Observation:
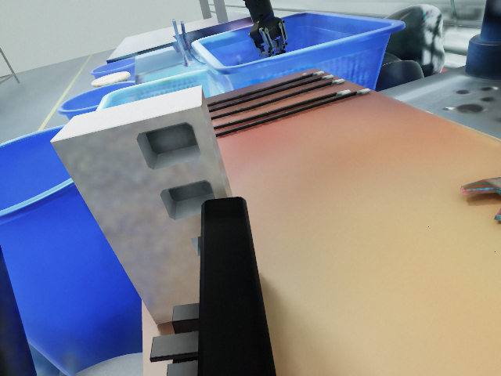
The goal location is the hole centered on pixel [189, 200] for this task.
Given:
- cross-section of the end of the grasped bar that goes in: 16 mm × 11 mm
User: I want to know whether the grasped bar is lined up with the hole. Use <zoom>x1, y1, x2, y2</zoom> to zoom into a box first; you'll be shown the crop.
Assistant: <zoom>100, 140, 300, 340</zoom>
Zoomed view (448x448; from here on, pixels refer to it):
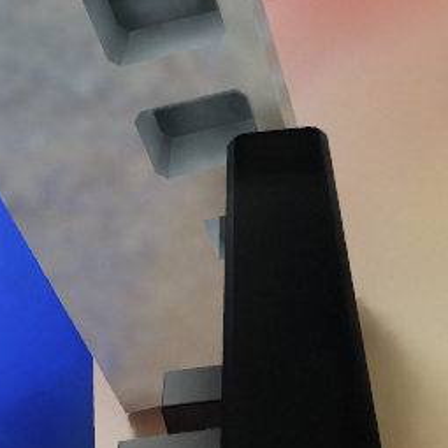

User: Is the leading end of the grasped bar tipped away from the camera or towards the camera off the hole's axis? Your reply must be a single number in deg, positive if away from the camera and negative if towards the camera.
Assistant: -1

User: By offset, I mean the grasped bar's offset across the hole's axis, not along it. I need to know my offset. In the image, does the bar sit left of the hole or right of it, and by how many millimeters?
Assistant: Right of it, 13.1 mm

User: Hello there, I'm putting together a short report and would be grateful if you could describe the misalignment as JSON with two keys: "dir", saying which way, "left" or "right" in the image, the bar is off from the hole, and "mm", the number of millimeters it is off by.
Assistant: {"dir": "right", "mm": 13.1}

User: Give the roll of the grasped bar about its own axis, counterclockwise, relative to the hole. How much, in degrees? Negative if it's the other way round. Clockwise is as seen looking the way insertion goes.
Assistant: -9

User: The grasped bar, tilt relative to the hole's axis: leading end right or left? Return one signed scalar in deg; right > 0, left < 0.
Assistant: 1

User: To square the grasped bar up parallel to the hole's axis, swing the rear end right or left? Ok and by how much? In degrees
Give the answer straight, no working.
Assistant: Right, 1°
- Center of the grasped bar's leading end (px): (279, 152)
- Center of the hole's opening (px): (200, 135)
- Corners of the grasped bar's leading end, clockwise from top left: (228, 130), (322, 120), (326, 174), (237, 183)
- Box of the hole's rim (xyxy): [130, 86, 265, 180]
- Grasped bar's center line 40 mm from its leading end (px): (294, 348)
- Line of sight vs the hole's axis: 33°
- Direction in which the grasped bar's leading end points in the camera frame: [-0.11, -0.54, 0.84]
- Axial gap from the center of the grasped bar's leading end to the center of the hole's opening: 6.7 mm
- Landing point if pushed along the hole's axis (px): (276, 130)
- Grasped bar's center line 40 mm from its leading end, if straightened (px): (298, 342)
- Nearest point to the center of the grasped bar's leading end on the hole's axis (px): (198, 157)
